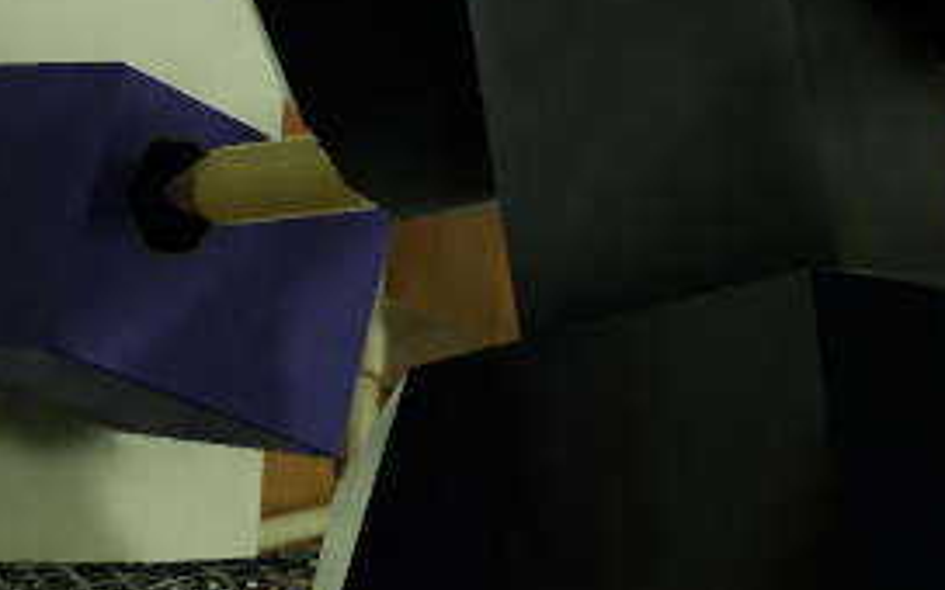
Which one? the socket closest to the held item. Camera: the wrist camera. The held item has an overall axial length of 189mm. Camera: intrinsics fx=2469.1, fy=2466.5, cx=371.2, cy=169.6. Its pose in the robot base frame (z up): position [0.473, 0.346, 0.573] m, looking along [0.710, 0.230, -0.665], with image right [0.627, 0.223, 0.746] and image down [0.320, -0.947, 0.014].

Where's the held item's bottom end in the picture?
(160, 195)
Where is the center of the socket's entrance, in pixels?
(174, 196)
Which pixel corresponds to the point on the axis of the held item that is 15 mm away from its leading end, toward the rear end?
(248, 184)
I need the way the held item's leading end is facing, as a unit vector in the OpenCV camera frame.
[-0.65, 0.08, 0.75]
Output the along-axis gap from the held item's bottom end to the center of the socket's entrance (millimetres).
0.9
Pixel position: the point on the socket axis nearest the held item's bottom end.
(180, 196)
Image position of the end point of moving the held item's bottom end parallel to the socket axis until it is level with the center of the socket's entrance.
(154, 195)
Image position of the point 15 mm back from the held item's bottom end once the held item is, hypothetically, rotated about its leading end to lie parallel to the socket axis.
(262, 198)
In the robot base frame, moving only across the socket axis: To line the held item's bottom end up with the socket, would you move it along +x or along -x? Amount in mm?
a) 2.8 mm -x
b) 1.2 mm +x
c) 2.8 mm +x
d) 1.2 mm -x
c
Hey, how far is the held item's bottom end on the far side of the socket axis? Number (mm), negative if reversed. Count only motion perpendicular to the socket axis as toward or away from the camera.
-2.9
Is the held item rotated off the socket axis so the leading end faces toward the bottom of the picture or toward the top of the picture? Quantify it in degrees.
5 degrees down
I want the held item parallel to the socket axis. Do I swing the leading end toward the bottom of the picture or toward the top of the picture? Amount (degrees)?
5 degrees up
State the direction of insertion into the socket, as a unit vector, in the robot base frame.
[0.00, 0.00, -1.00]
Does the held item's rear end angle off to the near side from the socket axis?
Yes
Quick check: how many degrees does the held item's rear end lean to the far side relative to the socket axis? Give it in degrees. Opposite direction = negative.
-8
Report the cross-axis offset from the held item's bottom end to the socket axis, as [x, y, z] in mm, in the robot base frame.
[2.8, 0.8, 0.0]
